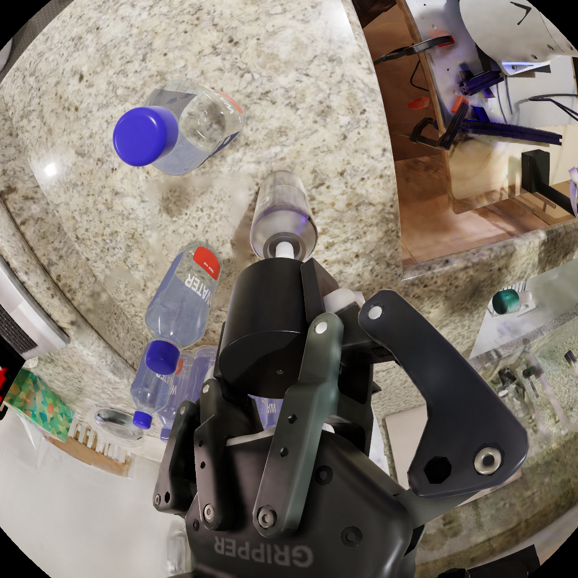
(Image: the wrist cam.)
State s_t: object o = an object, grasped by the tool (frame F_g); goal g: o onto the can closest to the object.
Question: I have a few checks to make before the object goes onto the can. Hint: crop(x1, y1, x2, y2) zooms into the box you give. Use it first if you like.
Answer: crop(200, 200, 350, 350)
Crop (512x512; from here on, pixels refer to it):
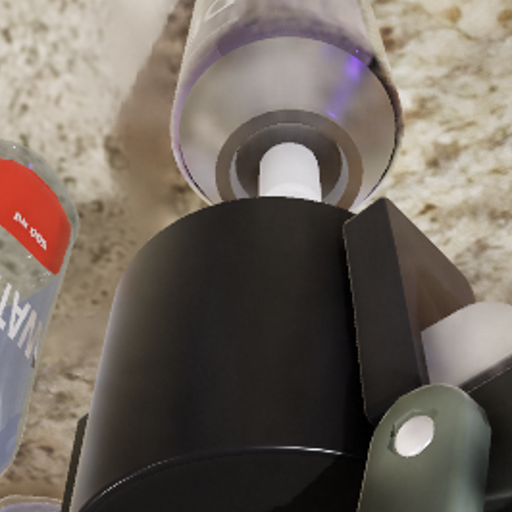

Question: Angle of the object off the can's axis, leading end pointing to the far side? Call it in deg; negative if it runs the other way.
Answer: 0

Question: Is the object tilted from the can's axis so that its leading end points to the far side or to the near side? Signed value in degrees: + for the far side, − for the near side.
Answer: 0

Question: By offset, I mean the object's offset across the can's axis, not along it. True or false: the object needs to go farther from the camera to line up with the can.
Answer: False

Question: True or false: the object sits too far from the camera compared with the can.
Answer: True

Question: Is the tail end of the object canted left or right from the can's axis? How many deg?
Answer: left, 1 degree
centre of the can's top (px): [290, 213]
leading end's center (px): [272, 333]
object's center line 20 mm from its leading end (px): [272, 425]
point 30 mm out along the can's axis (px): [295, 314]
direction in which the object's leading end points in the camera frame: [-0.03, -0.63, 0.78]
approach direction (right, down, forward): [-0.04, -0.63, 0.78]
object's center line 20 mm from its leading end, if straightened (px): [274, 425]
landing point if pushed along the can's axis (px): [271, 216]
